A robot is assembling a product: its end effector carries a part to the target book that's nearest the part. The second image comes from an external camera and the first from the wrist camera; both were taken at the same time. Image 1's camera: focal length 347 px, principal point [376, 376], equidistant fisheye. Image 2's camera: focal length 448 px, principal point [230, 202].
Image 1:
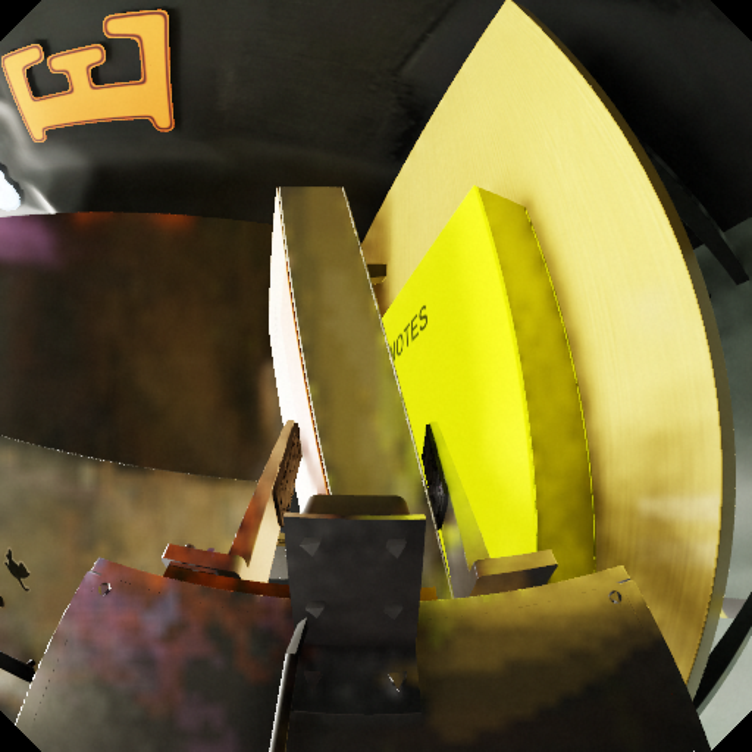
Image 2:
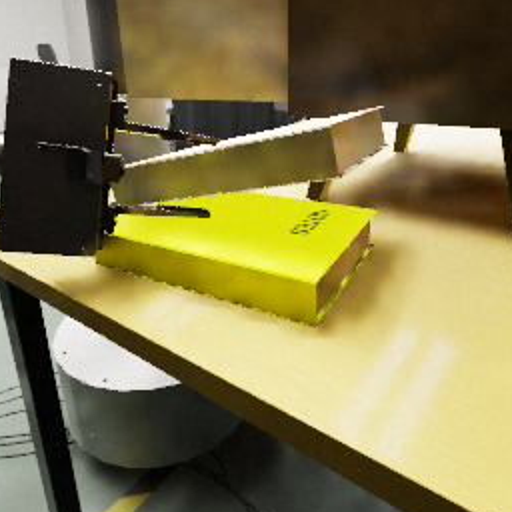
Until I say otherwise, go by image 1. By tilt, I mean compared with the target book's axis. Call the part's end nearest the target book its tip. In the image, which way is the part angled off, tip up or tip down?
Tip up
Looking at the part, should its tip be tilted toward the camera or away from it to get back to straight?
toward
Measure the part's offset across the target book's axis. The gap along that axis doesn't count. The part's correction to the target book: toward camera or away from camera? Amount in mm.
Toward camera, 30 mm.
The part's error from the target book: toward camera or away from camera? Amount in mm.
Away from camera, 30 mm.
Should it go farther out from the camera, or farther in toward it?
Farther in toward the camera, 30 mm.
